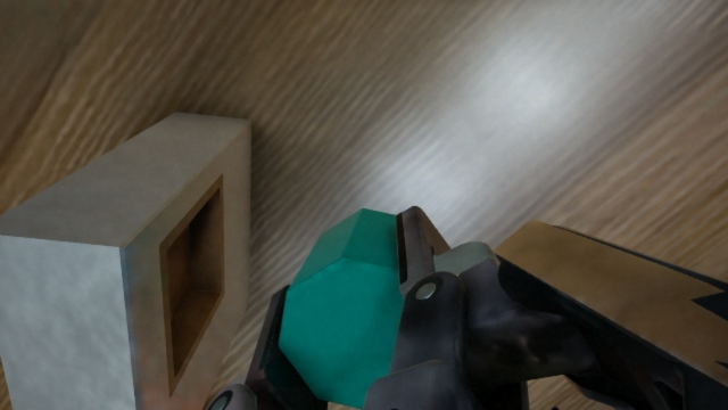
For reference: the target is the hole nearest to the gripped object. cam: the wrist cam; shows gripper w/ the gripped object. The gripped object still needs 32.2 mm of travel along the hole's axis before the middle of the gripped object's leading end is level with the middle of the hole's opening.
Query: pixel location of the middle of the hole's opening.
[198, 275]

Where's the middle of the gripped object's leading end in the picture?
[301, 284]

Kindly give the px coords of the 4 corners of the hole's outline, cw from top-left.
[219, 186], [221, 292], [174, 379], [166, 250]

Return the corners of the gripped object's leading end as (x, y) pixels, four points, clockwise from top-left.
[321, 229], [312, 284], [275, 355], [286, 285]

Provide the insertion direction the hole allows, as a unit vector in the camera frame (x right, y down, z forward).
[-0.99, -0.10, 0.00]

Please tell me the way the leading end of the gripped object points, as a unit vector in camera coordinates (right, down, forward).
[-0.98, -0.21, 0.06]

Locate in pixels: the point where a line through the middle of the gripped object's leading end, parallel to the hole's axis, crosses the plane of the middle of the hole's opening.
[182, 272]

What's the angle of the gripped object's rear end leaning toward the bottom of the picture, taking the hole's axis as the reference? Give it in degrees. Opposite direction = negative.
7

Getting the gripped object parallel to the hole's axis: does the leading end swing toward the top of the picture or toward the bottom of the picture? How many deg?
7 degrees down

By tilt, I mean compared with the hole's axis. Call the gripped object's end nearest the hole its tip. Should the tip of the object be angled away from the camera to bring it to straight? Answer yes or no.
no

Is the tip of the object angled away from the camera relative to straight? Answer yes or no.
yes

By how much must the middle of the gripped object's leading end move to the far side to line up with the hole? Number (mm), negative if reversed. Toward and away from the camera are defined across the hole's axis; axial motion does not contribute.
15

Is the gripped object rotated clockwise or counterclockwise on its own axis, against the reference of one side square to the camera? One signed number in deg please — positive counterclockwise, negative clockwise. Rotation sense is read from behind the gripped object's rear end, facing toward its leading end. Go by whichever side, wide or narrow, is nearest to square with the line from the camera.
27

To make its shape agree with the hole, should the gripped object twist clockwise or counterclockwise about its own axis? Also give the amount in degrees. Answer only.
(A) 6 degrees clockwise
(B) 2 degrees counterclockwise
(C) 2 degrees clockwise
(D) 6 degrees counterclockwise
D
